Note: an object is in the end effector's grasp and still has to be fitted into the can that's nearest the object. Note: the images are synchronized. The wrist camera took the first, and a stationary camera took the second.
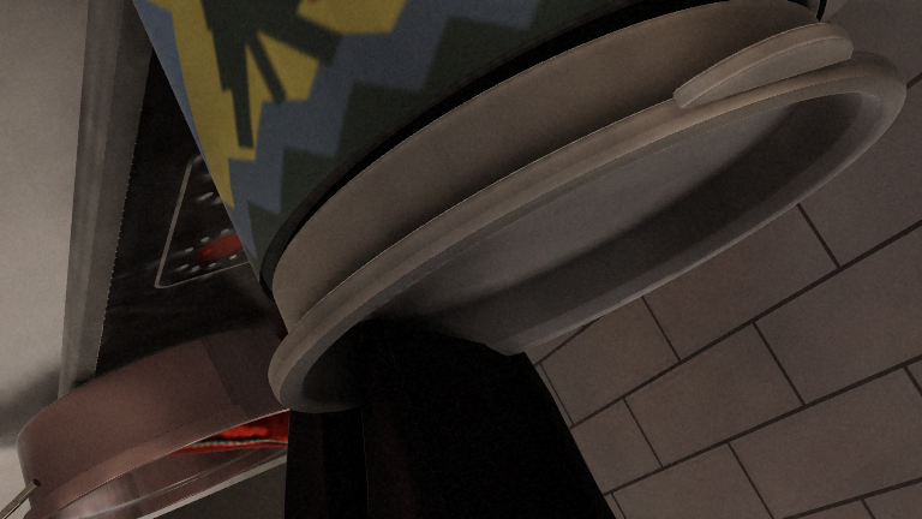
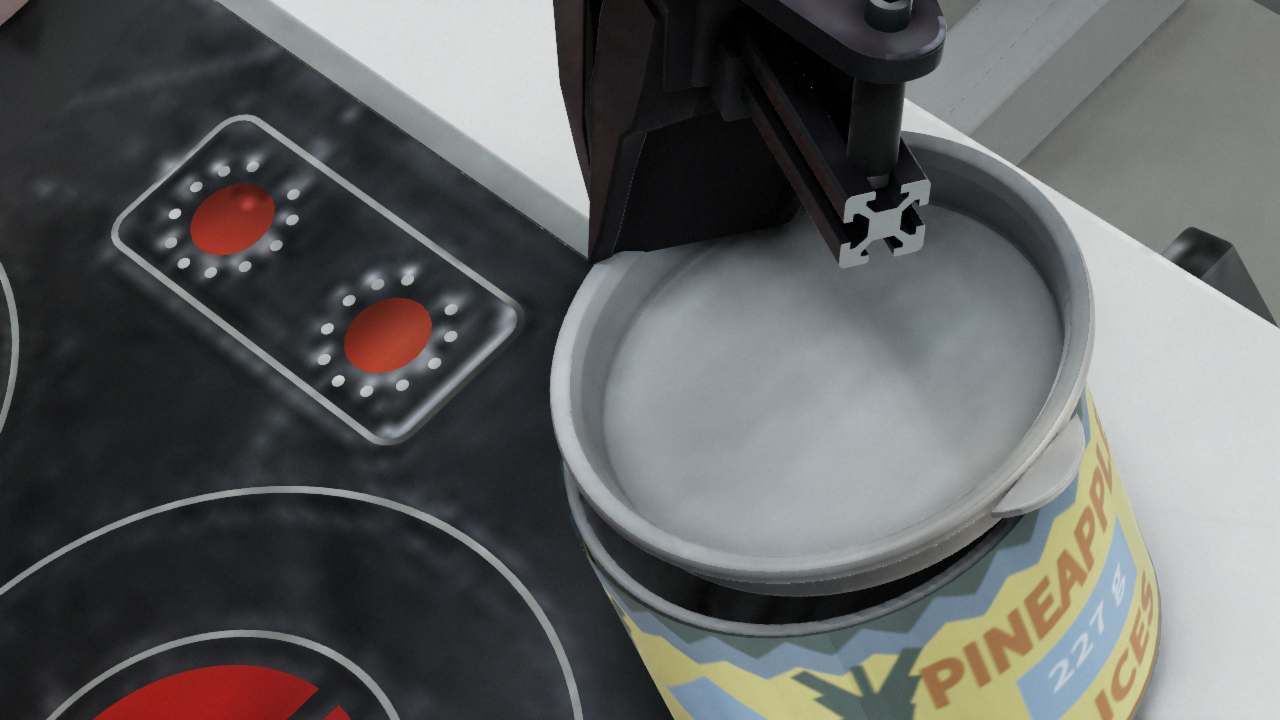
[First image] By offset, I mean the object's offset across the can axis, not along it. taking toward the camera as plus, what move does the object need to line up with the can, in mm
-3.5 mm
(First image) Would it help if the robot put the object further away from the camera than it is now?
Yes
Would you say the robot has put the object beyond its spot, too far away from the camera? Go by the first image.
No
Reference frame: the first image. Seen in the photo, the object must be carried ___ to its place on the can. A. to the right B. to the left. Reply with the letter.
A
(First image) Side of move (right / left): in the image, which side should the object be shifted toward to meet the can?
Right
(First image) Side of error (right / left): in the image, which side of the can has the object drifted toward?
Left
